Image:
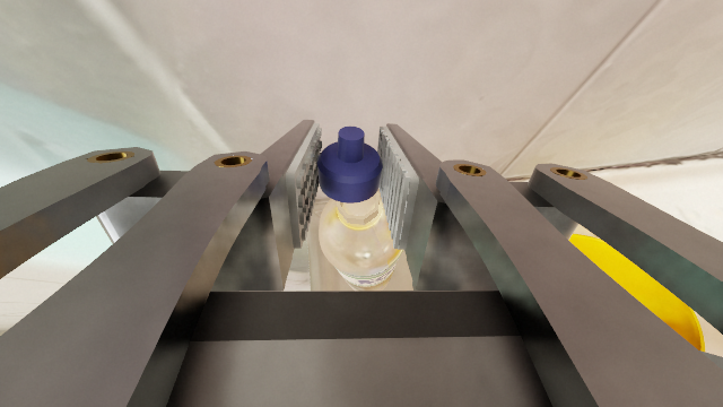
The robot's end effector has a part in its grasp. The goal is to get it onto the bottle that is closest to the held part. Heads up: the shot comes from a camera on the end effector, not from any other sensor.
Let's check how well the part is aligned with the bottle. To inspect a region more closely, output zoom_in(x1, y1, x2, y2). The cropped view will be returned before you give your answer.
zoom_in(290, 120, 430, 260)
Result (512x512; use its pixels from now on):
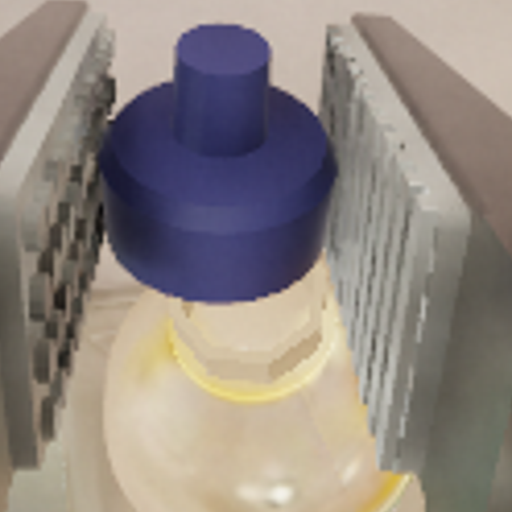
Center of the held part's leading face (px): (216, 222)
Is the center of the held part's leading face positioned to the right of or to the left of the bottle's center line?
Left
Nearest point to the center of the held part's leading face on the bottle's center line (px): (243, 245)
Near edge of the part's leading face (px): (234, 304)
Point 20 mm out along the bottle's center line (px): (237, 204)
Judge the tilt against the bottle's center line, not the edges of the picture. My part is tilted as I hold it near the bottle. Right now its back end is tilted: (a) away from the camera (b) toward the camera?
a
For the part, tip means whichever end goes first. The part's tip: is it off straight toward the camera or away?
Toward, by 16°.
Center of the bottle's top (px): (249, 291)
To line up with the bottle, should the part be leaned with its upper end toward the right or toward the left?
Its upper end should be leaned toward the left.
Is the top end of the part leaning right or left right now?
Right
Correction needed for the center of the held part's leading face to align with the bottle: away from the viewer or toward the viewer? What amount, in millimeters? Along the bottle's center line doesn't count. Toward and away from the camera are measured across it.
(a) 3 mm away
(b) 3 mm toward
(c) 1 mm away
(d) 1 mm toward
b
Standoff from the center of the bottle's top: 12 mm
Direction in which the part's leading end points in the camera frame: [-0.06, 0.67, 0.74]
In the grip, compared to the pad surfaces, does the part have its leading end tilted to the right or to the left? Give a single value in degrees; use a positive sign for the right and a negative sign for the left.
0
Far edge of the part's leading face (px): (202, 152)
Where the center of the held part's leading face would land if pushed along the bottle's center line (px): (225, 269)
